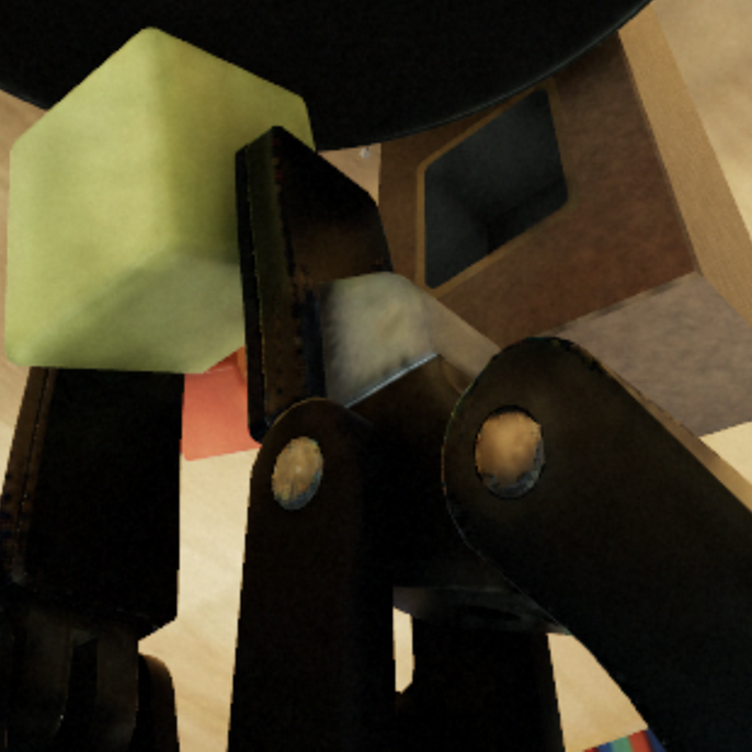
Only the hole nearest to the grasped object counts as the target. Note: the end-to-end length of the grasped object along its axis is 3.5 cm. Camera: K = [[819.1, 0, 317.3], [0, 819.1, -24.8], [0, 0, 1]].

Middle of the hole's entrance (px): (488, 182)
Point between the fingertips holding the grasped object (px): (207, 240)
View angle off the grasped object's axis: 41.8°
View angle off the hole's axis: 52.4°
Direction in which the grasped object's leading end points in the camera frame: [0.59, 0.38, 0.71]
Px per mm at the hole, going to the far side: 3.6
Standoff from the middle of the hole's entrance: 35.3 mm
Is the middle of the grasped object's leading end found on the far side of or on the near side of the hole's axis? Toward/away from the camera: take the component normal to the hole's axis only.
Near side
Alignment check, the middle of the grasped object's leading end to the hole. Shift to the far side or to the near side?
Far side
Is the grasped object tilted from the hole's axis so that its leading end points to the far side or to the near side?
Far side
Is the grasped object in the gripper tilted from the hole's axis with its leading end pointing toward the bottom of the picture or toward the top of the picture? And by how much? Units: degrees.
Up, 12.5°
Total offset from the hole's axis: 32.7 mm
